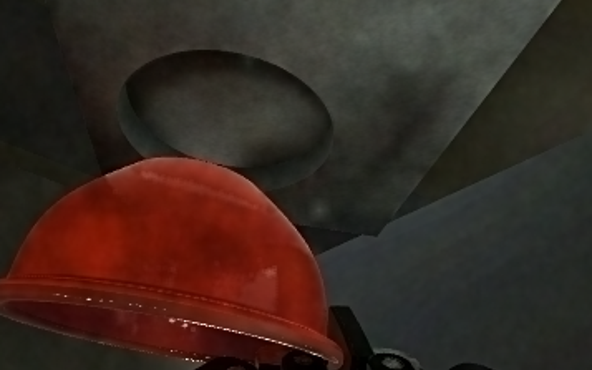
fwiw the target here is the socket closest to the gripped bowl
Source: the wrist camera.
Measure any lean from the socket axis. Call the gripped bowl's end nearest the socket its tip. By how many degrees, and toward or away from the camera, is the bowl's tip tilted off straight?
7 degrees, toward the camera.
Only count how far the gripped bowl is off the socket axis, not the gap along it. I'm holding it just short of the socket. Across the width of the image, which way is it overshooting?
To the left.
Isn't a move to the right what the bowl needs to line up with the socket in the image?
Yes
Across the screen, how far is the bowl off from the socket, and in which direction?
6.3 mm to the left
